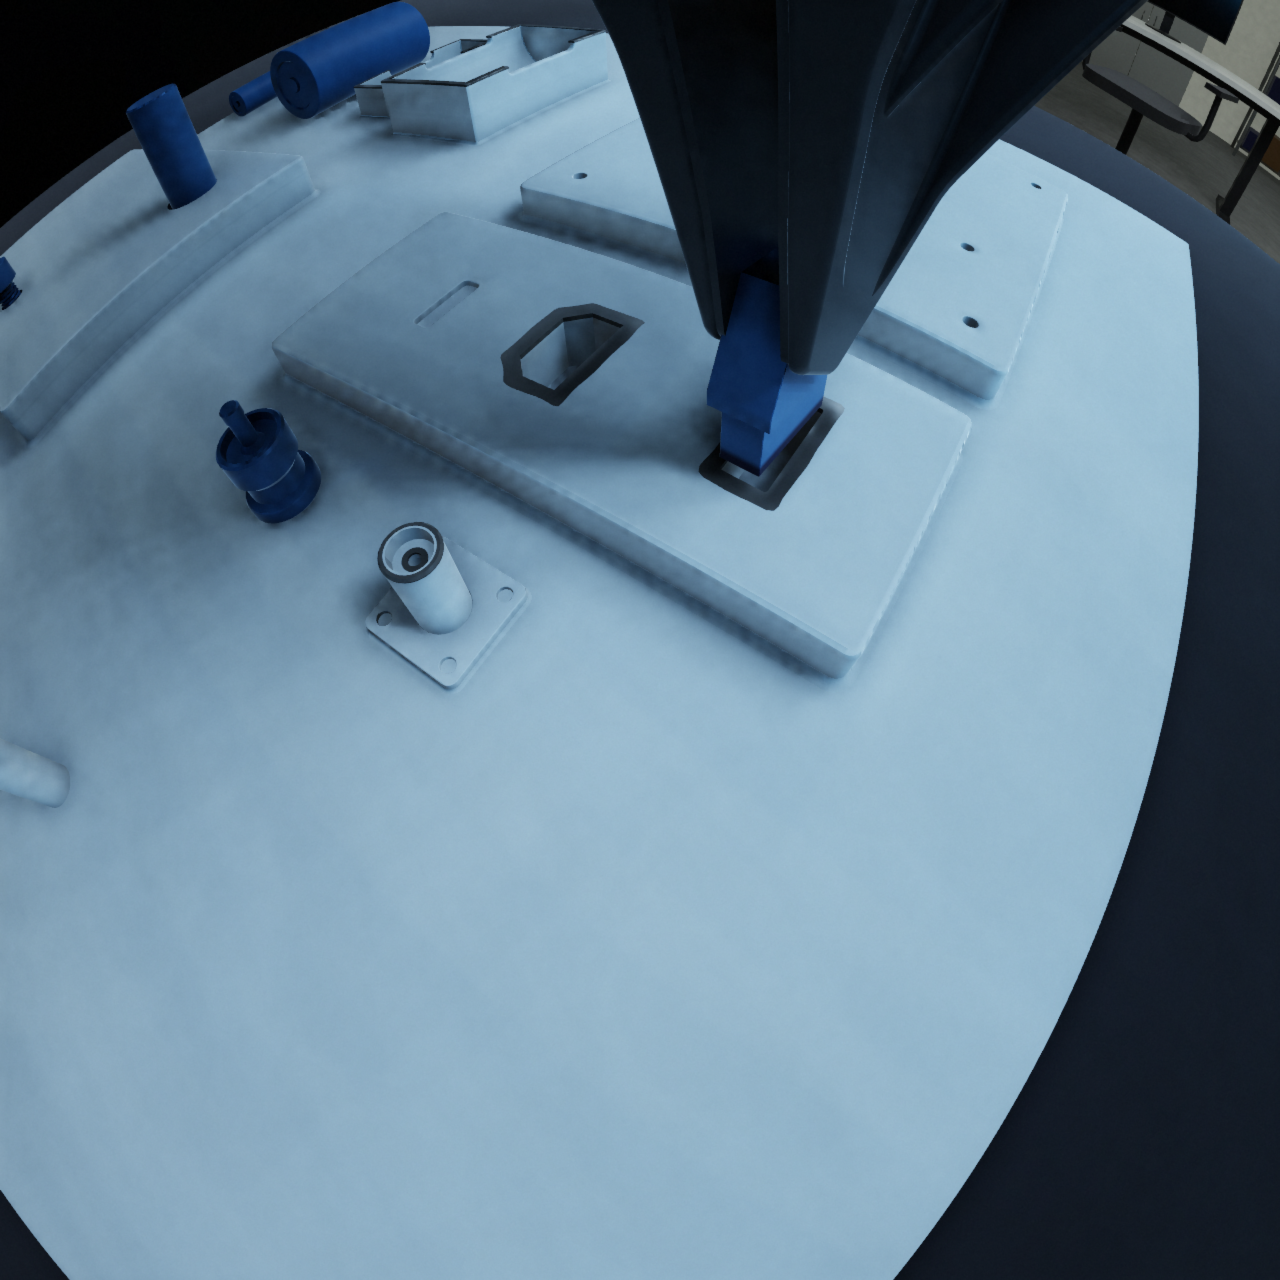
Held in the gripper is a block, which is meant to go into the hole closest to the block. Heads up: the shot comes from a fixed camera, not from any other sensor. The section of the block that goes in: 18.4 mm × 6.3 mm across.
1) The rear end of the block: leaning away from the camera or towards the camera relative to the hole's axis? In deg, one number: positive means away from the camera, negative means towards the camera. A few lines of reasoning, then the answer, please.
If it were straight, the block would be seen about 43° from end-on
It's seen about 47° from end-on
Its rear end leans 47 - 43 = 4° away from the camera, so its lower end points towards the camera
Final answer: 4

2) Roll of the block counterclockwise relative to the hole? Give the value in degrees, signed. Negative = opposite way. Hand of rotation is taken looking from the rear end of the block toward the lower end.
-3

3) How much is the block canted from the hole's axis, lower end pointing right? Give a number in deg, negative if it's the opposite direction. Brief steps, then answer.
Lower end at (773, 429)
10 mm back along its center line: (779, 375)
If it were straight, that would be at (784, 379)
The difference has a component of 5.1 px left
At about 7.68 px/mm, that's 5.1 / 7.68 = 0.7 mm
Its rear end leans asin(0.7 / 10) = 4° that way, so its lower end points right
Final answer: 4

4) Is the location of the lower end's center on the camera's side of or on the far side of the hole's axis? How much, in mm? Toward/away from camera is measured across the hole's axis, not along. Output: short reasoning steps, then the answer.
Lower end at (773, 429), hole at (774, 437)
Gap along the axis ≈ 1.5 mm
Pushed straight in, it lands at (771, 435)
Its miss has a component of 0.9 px away from the camera
Scale that way ≈ 5.06 px/mm
Offset = 0.9 / 5.06 = 0.2 mm
Final answer: Far side, 0.2 mm

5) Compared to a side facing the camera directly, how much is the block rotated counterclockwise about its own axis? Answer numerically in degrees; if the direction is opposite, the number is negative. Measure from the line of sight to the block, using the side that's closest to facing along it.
-25
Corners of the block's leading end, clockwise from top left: (785, 387), (822, 404), (758, 477), (719, 456)
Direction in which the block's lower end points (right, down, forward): [0.06, 0.47, 0.88]
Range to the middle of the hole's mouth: 9.7 cm
